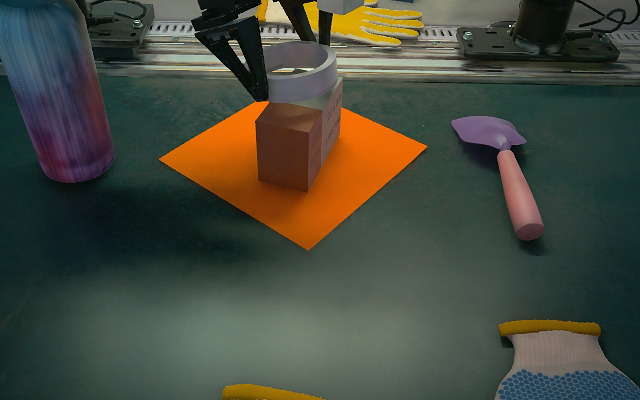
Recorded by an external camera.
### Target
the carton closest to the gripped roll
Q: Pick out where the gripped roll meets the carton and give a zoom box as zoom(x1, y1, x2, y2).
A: zoom(220, 20, 380, 180)
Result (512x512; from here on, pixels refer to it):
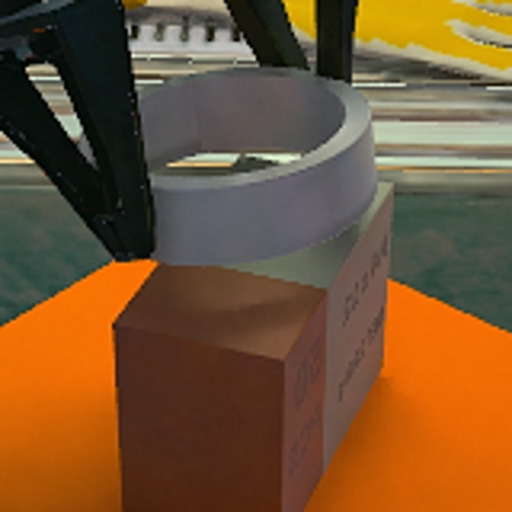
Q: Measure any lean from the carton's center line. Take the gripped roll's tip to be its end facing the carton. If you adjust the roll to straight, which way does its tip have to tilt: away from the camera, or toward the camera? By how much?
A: Away from the camera, 5 degrees
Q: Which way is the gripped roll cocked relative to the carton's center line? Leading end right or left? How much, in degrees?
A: Right, 7°
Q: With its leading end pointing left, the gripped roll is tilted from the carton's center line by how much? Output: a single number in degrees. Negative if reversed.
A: -7
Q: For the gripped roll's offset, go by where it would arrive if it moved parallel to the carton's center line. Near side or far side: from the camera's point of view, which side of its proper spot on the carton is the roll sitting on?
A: Far side
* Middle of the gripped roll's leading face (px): (234, 198)
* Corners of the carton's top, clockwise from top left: (239, 152), (395, 182), (284, 361), (109, 322)
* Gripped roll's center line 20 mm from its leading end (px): (226, 136)
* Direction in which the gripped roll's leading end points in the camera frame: [0.09, 0.80, 0.59]
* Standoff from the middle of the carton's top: 8.9 mm
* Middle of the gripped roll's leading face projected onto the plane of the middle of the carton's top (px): (234, 224)
